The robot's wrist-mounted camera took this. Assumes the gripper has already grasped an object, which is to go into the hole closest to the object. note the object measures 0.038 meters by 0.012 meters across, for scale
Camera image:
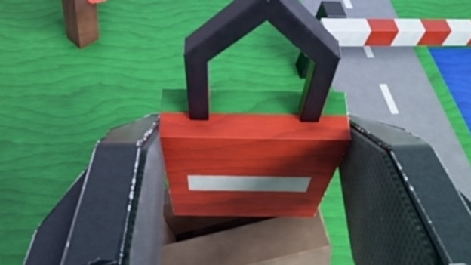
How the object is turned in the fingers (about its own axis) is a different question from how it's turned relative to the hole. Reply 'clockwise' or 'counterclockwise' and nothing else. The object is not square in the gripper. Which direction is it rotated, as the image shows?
clockwise
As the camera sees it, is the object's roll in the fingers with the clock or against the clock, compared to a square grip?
with the clock
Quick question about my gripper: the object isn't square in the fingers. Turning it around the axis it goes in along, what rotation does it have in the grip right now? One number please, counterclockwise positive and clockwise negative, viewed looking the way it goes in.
-2°
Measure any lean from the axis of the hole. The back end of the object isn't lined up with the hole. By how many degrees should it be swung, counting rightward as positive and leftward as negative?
-10°
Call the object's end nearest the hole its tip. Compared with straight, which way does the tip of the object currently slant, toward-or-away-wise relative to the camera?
Away from the camera
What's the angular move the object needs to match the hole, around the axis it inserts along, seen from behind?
12 degrees counterclockwise
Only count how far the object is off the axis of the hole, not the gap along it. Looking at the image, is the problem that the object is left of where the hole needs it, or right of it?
It's right of it.
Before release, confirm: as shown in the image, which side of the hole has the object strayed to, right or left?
Right
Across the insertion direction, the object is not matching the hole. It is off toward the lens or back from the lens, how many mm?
Toward the lens, 3 mm.
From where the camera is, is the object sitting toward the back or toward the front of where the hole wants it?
front
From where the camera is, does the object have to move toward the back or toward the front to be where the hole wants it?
back
